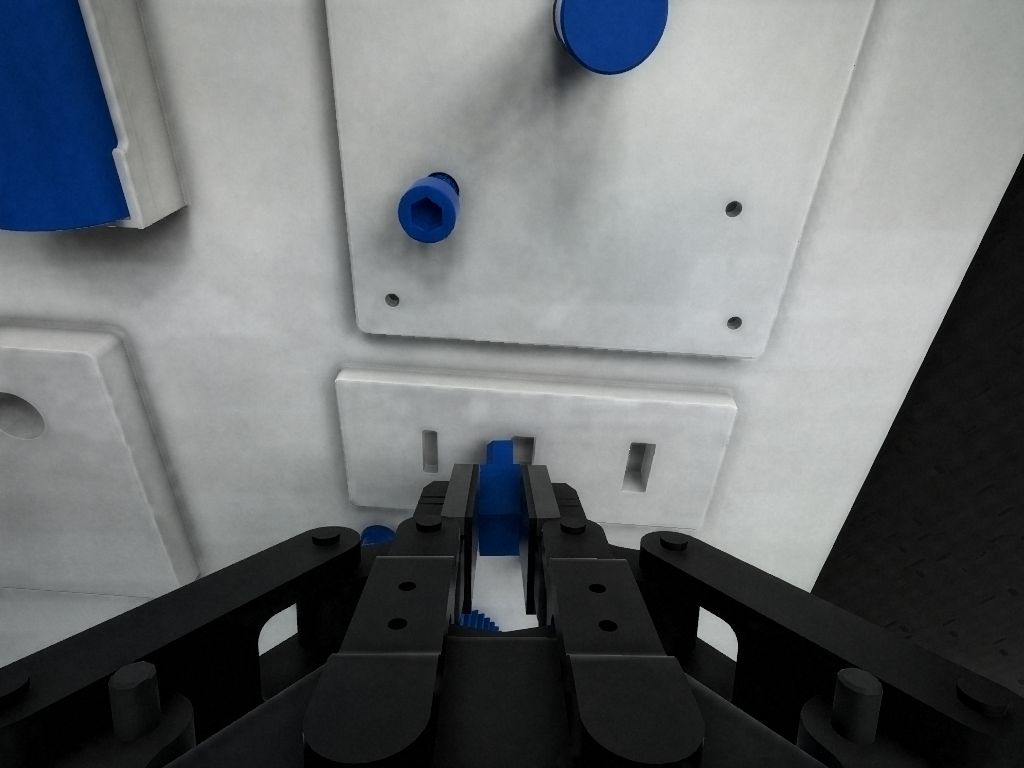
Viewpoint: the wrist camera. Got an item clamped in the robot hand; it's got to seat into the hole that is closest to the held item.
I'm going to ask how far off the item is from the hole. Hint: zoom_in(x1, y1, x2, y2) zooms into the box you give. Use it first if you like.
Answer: zoom_in(400, 370, 600, 570)
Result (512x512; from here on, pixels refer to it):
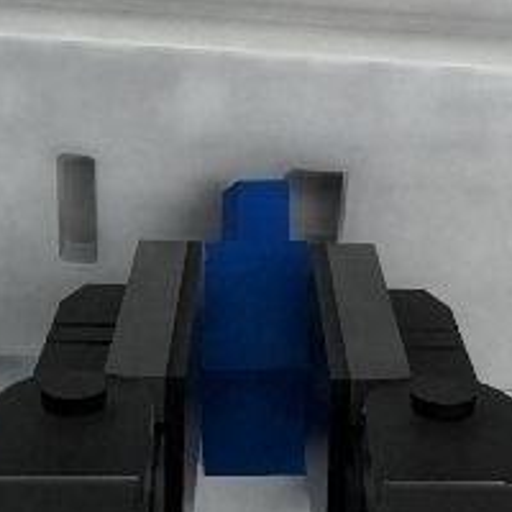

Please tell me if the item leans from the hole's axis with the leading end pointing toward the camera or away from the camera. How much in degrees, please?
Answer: Toward, 12.2°

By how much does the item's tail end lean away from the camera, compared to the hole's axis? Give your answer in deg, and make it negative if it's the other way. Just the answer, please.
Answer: 12.2

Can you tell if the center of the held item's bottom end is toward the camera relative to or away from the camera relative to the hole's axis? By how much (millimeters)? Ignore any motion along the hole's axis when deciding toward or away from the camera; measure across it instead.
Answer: Toward, 3.0 mm

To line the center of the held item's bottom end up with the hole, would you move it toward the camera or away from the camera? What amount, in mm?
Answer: Away, 3.0 mm

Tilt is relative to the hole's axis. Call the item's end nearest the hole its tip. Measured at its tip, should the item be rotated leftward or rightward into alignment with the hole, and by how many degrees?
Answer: Rightward, 3.8°
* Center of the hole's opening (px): (301, 232)
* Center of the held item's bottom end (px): (256, 225)
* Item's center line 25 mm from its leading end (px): (255, 411)
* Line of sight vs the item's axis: 51.6°
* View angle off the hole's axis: 39.6°
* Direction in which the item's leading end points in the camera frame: [-0.01, -0.70, 0.71]
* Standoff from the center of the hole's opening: 3.0 mm
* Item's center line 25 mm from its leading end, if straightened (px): (241, 378)
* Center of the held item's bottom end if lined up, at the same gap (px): (300, 248)
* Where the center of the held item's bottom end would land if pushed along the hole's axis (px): (258, 209)
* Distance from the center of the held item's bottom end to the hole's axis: 6.2 mm
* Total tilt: 12.7°
